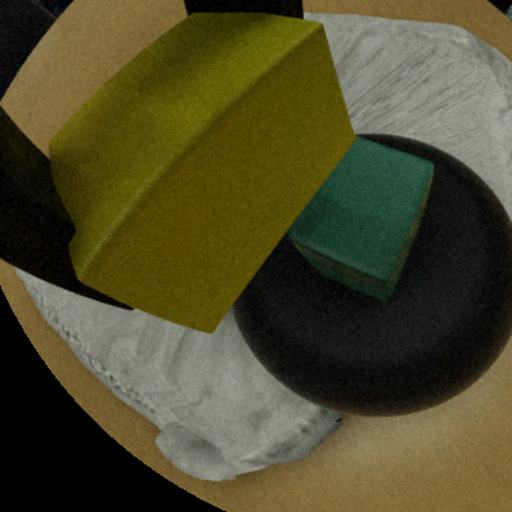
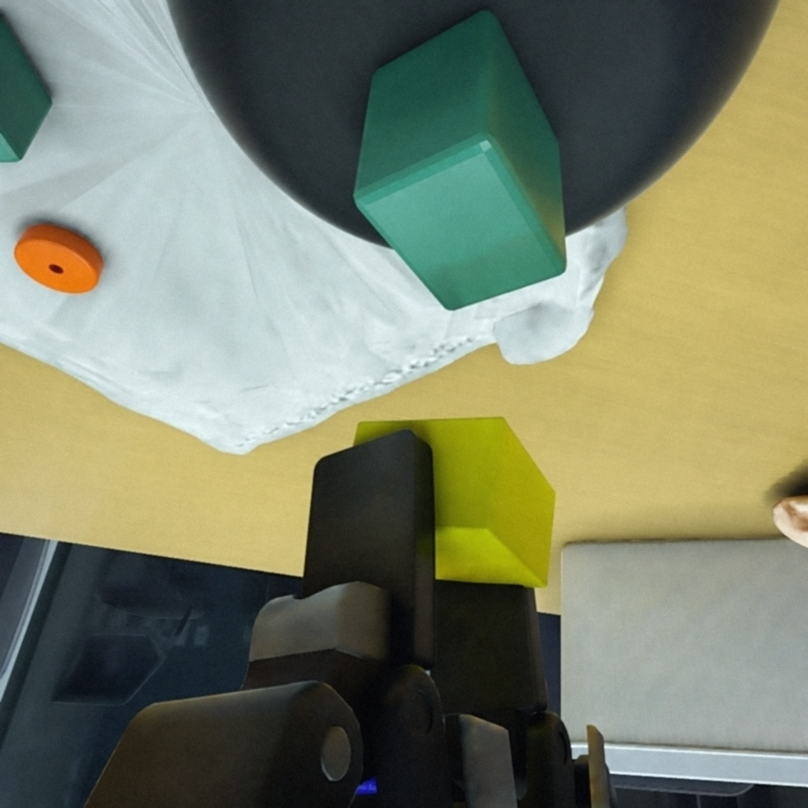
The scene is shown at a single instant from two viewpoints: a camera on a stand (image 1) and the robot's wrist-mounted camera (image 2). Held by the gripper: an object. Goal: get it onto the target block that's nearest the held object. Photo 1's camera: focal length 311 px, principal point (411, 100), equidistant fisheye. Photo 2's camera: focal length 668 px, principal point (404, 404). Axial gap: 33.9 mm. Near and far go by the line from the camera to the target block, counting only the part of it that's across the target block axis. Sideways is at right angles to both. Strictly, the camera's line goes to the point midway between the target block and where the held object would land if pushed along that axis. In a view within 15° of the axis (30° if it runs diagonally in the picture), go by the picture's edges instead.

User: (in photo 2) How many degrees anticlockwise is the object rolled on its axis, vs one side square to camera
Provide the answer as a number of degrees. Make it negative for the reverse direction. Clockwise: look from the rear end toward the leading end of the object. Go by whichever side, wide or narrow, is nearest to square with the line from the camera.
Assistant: 25
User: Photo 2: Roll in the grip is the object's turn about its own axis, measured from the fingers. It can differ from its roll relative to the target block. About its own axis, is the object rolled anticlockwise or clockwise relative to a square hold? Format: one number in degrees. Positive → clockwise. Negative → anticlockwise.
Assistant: 8
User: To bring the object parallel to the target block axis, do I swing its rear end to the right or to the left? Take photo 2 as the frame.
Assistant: Right
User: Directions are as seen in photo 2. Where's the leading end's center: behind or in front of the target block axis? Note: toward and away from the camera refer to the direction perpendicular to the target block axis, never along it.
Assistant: Behind
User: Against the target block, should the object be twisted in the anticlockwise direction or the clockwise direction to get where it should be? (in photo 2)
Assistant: anticlockwise
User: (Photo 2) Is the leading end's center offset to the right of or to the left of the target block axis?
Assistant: Right
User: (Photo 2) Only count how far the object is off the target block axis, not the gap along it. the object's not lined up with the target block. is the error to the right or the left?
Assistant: to the right
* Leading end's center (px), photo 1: (224, 187)
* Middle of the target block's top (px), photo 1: (363, 197)
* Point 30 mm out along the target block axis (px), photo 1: (353, 124)
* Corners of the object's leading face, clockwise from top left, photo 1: (245, 92), (358, 139), (212, 336), (126, 219)
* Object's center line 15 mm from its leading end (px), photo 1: (170, 121)
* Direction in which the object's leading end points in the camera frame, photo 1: [0.07, 0.72, 0.69]
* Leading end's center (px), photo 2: (462, 458)
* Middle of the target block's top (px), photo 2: (464, 241)
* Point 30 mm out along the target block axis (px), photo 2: (459, 370)
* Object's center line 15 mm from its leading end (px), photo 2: (450, 530)
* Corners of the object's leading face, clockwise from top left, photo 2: (357, 420), (504, 415), (556, 492), (431, 489)
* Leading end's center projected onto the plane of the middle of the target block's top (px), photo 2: (466, 323)
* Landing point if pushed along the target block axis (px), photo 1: (283, 252)
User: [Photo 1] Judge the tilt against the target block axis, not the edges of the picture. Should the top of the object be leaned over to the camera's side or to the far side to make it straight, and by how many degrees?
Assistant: To the camera's side, 6 degrees.
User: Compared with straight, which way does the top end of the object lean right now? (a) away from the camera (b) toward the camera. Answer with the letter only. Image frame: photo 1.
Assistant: a
